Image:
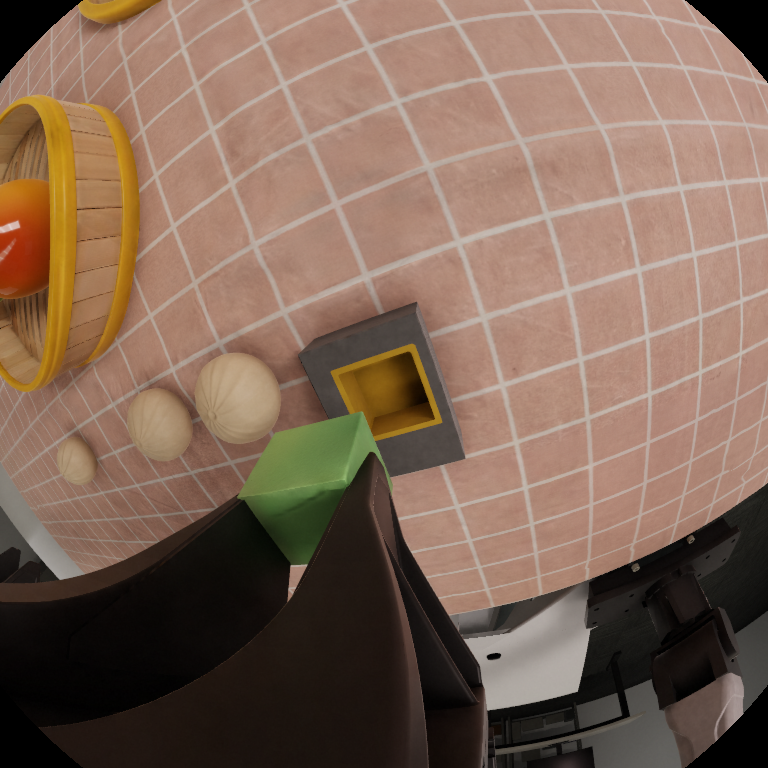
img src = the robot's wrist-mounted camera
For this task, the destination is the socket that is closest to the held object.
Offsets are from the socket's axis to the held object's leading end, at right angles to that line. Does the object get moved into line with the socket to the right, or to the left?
right
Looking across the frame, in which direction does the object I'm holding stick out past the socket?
To the left.
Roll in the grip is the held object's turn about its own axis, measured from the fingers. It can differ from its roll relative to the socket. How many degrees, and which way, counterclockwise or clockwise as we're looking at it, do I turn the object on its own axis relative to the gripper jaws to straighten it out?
1.8 degrees clockwise
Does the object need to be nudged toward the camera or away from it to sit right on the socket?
Toward it
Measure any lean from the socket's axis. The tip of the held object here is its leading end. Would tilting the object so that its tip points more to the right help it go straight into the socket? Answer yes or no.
yes
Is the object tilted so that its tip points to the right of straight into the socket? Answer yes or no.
no
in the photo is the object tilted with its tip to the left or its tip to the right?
left
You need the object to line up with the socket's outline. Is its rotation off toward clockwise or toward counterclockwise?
It's off toward clockwise.
